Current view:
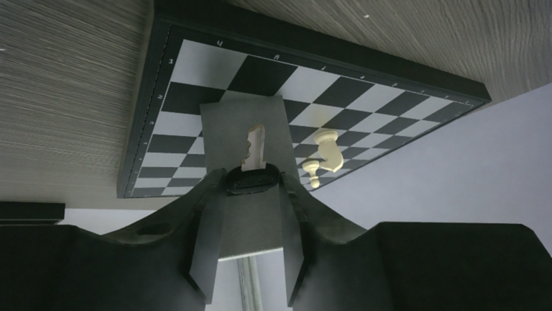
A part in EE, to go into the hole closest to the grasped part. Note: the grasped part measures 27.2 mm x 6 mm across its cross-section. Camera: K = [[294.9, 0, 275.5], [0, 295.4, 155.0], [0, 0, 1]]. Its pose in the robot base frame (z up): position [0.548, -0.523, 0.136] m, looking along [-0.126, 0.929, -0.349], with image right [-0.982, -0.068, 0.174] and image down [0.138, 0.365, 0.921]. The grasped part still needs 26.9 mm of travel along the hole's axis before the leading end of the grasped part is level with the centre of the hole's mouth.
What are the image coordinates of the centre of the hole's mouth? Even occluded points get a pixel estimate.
(245, 185)
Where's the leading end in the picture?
(253, 188)
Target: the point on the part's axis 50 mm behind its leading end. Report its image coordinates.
(253, 145)
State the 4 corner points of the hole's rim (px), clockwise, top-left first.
(219, 181), (269, 173), (272, 189), (221, 197)
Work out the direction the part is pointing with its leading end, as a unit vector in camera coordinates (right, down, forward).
[-0.08, 0.43, 0.90]
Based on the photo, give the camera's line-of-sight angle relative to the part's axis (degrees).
19°
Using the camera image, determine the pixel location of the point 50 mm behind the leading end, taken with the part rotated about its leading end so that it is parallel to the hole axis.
(252, 154)
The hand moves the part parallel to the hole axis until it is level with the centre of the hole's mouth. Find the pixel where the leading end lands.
(253, 200)
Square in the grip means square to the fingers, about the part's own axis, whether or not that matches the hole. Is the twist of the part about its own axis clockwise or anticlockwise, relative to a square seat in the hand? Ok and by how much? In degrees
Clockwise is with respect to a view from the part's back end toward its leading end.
Anticlockwise, 9°
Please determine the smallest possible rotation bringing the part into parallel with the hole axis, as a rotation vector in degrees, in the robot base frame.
[-4, 0, 1]
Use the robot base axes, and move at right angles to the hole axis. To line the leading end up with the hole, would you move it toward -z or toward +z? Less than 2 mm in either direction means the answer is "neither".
-z
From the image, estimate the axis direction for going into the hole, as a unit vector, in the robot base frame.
[0.00, 1.00, 0.00]
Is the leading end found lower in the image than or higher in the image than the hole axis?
Lower
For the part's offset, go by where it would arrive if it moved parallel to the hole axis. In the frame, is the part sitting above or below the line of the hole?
Below
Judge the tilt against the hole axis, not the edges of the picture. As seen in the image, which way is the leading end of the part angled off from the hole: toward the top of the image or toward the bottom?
bottom
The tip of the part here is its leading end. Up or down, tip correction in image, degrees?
Up 4°
